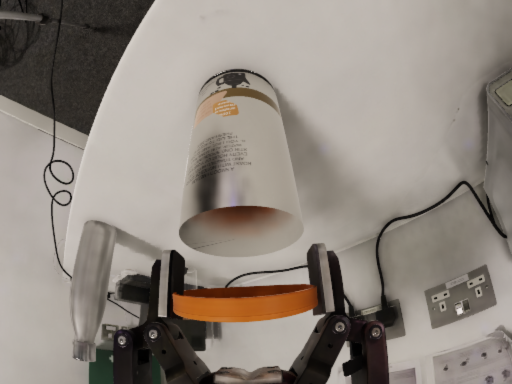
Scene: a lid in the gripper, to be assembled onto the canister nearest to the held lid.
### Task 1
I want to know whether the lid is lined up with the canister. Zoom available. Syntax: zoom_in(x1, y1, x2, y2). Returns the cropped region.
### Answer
zoom_in(130, 160, 350, 380)
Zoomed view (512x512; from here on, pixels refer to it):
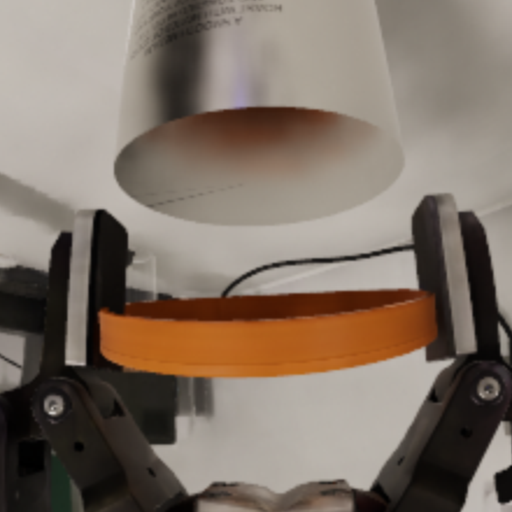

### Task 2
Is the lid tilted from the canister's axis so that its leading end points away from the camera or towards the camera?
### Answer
towards

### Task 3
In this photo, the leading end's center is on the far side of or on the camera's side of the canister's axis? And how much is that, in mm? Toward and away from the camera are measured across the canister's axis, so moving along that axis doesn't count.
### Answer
far side, 0.7 mm
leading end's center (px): (266, 303)
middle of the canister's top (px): (259, 180)
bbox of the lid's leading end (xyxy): [98, 288, 434, 322]
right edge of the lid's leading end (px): (427, 289)
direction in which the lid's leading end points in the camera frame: [-0.06, -0.94, 0.32]
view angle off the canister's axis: 67°
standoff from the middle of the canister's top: 31.1 mm
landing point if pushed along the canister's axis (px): (260, 181)
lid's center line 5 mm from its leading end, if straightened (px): (268, 324)
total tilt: 15°
